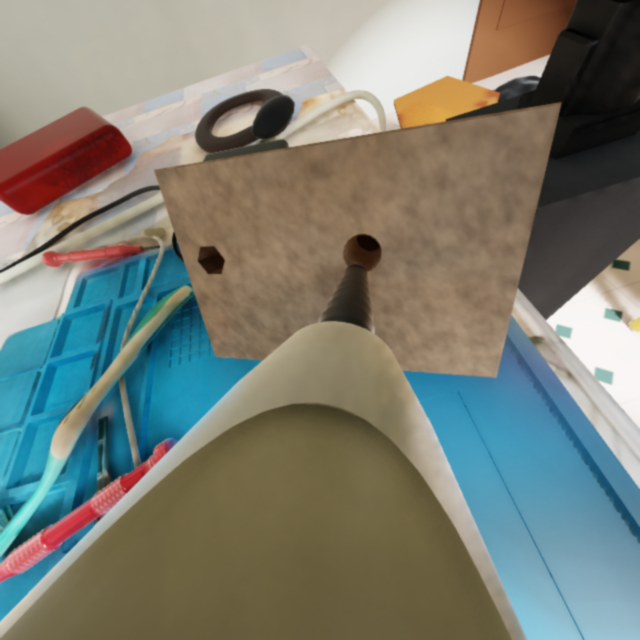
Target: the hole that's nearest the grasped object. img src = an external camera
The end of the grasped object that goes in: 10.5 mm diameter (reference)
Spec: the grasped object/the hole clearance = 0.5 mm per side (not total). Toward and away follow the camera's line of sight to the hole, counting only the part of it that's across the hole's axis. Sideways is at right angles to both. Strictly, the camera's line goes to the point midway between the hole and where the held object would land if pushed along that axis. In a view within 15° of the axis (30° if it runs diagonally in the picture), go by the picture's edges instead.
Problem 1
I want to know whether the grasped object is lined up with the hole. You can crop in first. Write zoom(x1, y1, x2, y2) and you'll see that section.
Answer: zoom(280, 210, 420, 350)
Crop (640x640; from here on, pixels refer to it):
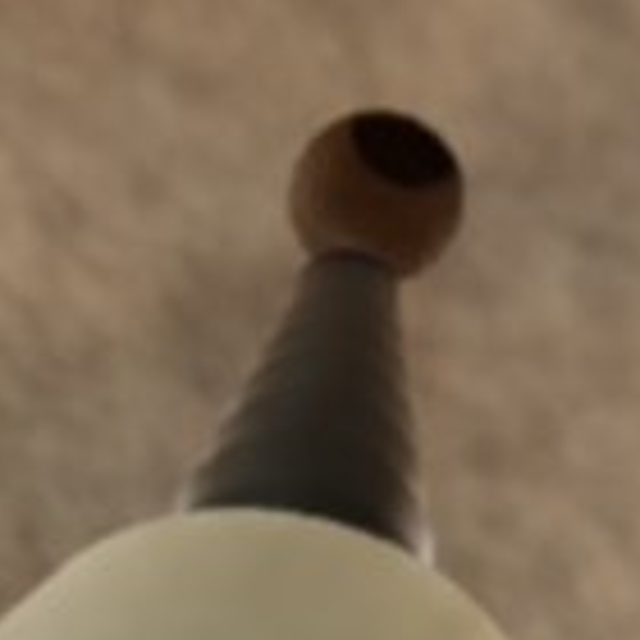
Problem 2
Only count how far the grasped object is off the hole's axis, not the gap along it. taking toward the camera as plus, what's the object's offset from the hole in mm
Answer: -3.6 mm
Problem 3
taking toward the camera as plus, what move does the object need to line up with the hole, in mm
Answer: +3.6 mm
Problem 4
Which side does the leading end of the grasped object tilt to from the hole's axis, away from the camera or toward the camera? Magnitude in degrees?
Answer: 0°
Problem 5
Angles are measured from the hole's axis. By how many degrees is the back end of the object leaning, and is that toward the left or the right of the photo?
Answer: 5°, toward the right.
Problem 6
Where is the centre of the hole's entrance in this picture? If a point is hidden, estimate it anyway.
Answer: [374, 201]
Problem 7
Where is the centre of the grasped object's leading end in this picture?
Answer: [346, 299]
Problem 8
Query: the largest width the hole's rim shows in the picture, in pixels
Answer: 177
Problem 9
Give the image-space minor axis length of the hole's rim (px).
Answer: 173
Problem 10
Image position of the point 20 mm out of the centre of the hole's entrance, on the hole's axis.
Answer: [327, 291]
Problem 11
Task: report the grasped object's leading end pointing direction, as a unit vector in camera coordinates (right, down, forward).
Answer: [0.18, -0.49, 0.85]
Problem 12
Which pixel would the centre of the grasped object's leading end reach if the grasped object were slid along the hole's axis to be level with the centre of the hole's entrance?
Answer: [365, 257]
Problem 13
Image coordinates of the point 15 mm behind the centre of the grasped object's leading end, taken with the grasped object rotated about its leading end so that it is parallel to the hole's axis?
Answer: [303, 390]
